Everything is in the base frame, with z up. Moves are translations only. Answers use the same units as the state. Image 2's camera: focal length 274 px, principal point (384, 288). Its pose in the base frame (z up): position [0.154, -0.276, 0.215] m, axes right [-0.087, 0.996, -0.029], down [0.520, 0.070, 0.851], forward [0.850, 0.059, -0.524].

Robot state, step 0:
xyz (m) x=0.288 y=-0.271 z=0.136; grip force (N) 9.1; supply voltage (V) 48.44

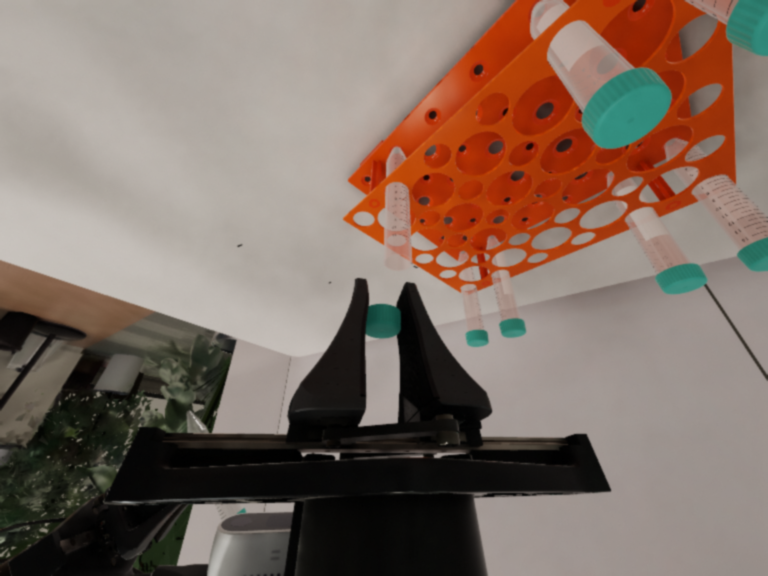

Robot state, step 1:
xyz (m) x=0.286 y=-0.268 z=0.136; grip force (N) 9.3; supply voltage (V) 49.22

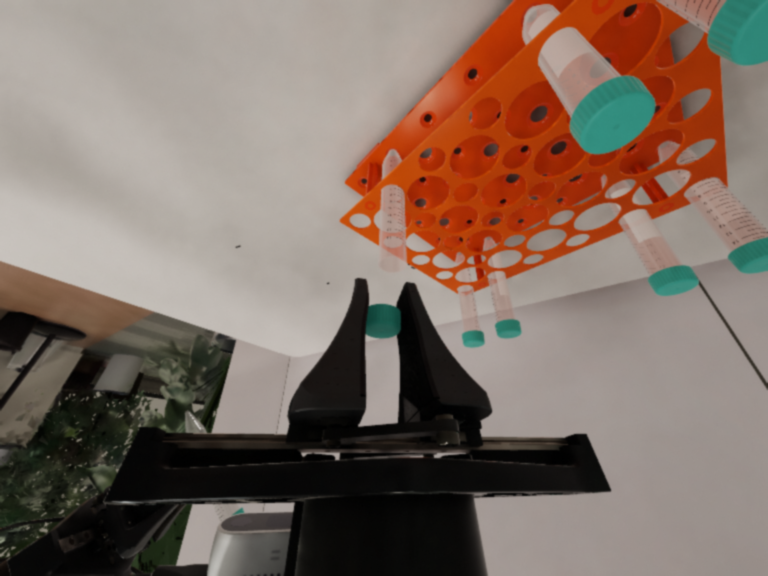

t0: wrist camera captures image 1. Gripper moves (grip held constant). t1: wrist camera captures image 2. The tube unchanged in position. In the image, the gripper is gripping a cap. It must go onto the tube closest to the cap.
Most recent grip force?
9.3 N
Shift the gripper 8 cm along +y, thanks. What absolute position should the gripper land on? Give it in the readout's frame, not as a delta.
x=0.286 y=-0.188 z=0.136
